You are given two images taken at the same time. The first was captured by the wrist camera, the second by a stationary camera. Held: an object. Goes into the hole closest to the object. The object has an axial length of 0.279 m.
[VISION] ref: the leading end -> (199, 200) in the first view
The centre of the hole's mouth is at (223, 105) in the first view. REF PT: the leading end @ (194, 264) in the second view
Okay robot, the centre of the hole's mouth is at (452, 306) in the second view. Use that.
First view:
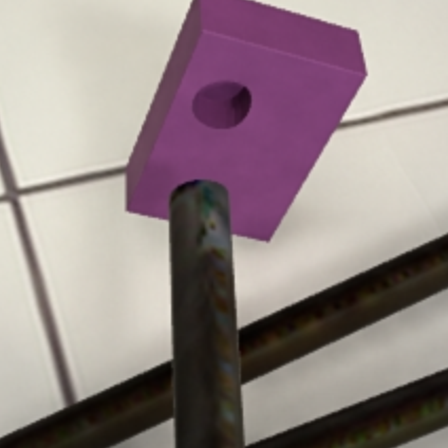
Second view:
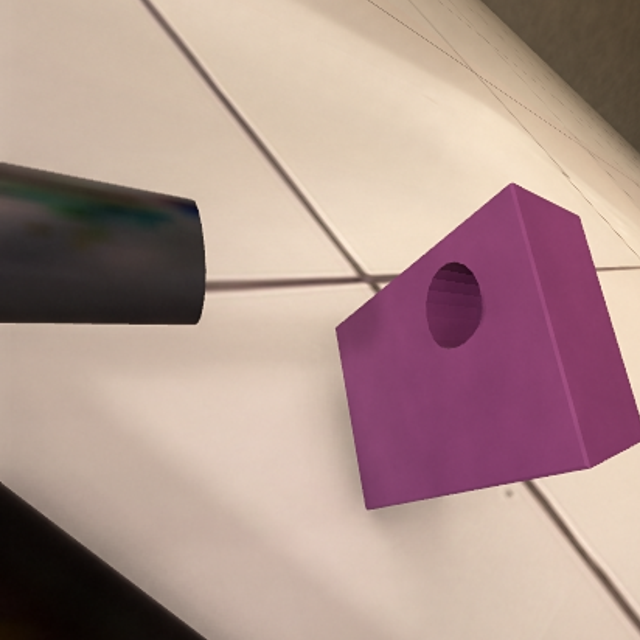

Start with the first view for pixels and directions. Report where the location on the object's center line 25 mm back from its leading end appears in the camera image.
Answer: (203, 268)
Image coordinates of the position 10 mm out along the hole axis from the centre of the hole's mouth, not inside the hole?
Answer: (224, 127)
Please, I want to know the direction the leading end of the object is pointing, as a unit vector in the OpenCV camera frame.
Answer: [-0.04, -0.84, 0.55]
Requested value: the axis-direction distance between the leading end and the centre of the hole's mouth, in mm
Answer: 35.4 mm
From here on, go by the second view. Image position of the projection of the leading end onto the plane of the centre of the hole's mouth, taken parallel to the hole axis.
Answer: (426, 293)
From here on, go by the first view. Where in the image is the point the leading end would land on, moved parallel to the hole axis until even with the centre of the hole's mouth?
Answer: (194, 118)
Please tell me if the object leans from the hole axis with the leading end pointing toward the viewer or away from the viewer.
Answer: toward
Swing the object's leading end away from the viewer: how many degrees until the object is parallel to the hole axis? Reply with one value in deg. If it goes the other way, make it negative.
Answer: 3
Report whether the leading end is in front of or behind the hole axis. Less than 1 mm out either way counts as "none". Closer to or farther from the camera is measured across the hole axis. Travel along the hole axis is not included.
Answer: behind
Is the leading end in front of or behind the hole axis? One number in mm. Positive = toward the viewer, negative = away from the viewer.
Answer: -4.5
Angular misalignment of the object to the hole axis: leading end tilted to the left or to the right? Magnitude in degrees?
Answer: right, 1°
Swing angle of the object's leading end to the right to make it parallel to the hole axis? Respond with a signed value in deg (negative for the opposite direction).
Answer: -1
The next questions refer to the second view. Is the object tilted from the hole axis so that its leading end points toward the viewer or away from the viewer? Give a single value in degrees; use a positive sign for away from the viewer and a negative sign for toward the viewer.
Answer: -3
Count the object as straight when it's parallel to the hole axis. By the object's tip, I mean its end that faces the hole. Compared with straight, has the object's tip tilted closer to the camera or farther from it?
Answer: Closer to the camera.
